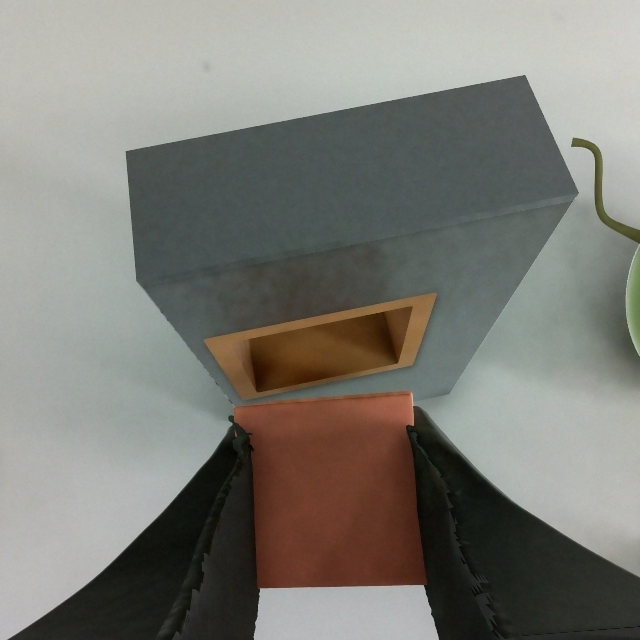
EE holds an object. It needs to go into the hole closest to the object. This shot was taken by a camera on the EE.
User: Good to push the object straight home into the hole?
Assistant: No. Swing the object's tail end 8 deg right and 16 deg closer to the camera, pivoting on its leading end. Roll it 9 deg clockwise, as seen from its tail end. Move the object 2.6 mm closer to the camera. Then guide it straight in.

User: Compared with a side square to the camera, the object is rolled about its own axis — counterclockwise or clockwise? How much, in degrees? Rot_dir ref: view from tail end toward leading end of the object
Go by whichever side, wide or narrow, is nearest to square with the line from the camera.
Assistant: 8 deg counterclockwise

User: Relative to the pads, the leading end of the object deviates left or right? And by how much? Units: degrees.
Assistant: 1 deg right

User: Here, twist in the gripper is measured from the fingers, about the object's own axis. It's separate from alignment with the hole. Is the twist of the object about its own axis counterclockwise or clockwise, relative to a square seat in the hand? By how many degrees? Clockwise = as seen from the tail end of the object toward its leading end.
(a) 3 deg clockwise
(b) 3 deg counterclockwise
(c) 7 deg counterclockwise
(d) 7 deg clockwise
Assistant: c
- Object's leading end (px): [332, 397]
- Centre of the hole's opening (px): [325, 354]
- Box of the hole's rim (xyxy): [228, 305, 413, 392]
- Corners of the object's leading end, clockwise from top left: [232, 406], [275, 400], [412, 390], [411, 393]
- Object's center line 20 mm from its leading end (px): [339, 490]
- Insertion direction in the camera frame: [-0.20, -0.90, 0.38]
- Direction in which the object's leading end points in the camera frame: [-0.08, -0.99, 0.12]
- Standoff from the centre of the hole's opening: 9.2 mm
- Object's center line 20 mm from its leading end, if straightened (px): [352, 489]
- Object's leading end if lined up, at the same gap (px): [333, 394]
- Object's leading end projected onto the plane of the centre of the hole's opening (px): [324, 358]
